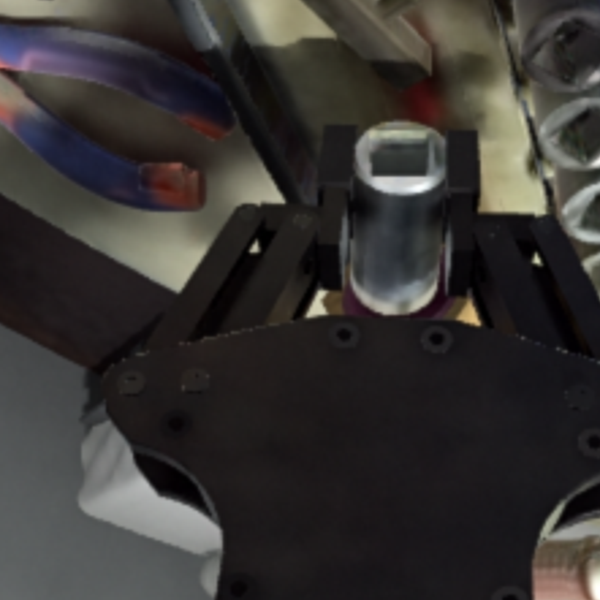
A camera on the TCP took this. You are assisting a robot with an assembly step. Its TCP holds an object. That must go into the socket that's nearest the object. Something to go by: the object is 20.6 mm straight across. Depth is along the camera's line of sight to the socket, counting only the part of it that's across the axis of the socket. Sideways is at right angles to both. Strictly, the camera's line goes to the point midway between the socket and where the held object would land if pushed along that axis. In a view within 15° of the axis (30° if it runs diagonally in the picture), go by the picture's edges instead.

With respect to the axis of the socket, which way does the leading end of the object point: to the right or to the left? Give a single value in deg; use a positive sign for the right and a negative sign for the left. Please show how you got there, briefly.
Leading end at (394, 281)
30 mm back along its center line: (399, 201)
If it were straight, that would be at (346, 203)
The difference has a component of 45.8 px to the right
At about 4.61 px/mm, that's 45.8 / 4.61 = 9.9 mm
Its tail end leans asin(9.9 / 30) = 19° that way, so its leading end points to the left
So: -19

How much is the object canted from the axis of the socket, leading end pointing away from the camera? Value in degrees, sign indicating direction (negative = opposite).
+12
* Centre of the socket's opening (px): (400, 289)
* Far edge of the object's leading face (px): (378, 250)
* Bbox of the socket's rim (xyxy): [349, 246, 452, 335]
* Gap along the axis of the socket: 3.9 mm
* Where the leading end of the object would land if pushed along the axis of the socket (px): (399, 290)
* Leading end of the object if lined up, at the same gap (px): (395, 280)
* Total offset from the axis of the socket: 0.3 mm
